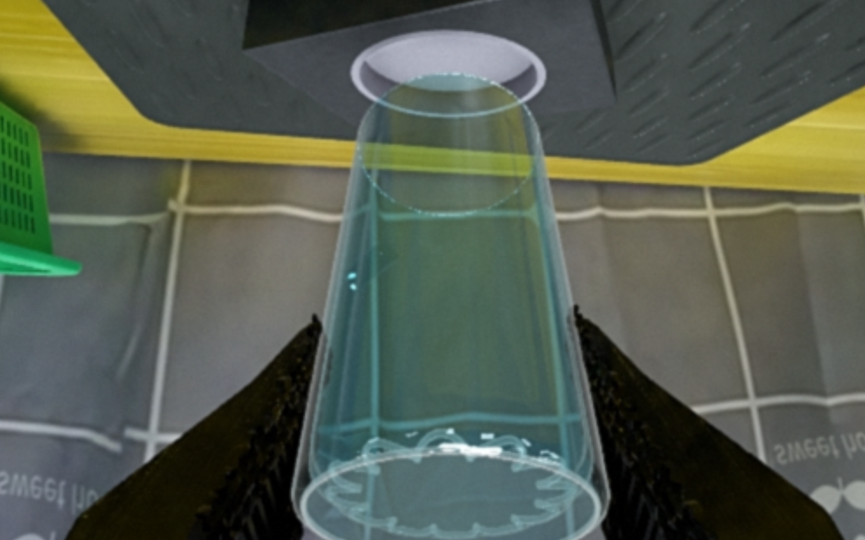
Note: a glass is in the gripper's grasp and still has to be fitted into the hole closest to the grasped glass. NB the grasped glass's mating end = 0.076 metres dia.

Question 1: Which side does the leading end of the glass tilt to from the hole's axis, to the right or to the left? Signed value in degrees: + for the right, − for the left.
-0.7

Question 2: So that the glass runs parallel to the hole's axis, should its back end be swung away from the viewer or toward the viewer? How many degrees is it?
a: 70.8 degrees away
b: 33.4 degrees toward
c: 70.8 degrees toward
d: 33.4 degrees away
d

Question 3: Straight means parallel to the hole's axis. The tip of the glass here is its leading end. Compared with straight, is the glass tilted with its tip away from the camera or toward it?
It's tilted with its tip away from the camera.

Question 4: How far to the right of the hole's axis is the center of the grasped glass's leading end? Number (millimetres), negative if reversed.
0.6
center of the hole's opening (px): (448, 80)
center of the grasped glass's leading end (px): (448, 151)
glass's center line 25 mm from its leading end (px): (448, 192)
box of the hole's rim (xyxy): [359, 35, 537, 114]
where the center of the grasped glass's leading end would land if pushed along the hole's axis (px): (449, 80)
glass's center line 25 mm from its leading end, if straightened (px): (447, 210)
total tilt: 33.4 degrees
